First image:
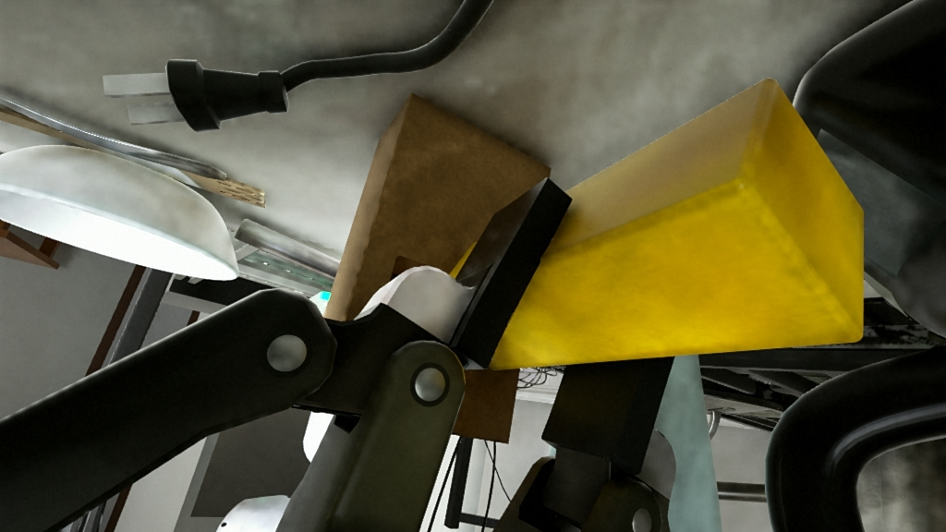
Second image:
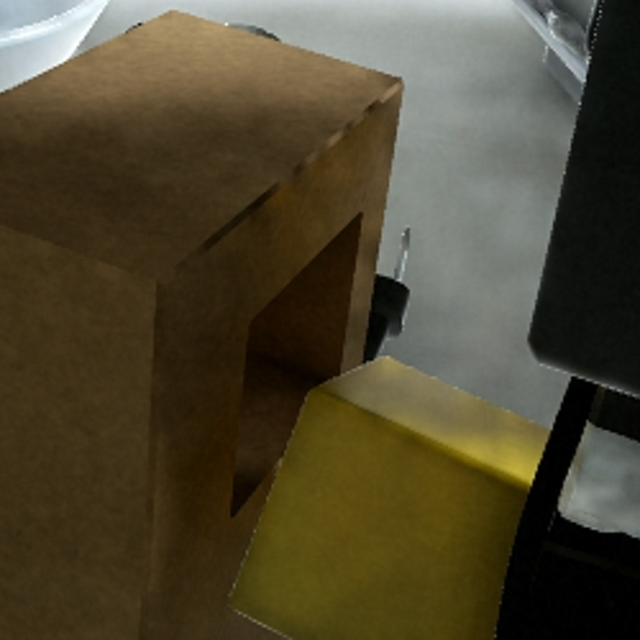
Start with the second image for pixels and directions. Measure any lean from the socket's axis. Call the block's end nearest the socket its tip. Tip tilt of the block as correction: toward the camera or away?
As correction, the tip should be tilted 2° away from the camera.
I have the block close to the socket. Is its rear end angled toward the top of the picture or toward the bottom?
Bottom
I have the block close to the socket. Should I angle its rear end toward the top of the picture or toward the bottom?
Top
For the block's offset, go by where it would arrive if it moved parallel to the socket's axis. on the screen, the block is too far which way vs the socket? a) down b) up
a
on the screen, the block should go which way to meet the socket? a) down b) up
b
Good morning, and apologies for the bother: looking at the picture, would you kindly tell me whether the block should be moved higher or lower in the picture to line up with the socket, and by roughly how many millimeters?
Higher, by 12.2 mm
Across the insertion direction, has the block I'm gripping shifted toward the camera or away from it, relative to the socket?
It has shifted toward the camera.
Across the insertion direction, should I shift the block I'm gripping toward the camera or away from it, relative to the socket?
I should shift it away from the camera.
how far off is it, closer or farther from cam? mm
closer, 4.1 mm
